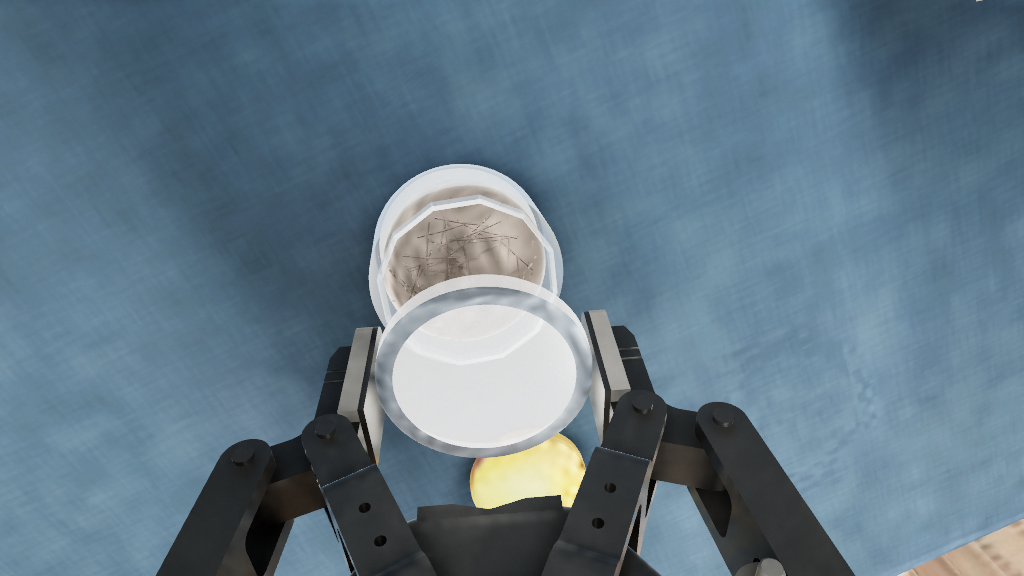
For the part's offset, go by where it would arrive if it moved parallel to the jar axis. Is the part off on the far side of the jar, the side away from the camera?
Yes
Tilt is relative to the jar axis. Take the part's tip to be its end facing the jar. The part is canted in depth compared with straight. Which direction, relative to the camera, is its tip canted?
Toward the camera
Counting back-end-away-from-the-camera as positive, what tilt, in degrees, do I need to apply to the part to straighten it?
-6.5 degrees
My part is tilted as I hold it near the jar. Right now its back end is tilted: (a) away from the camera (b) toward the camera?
a
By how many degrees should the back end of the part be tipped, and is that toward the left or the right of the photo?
5.9°, toward the right.
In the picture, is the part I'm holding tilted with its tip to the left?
No
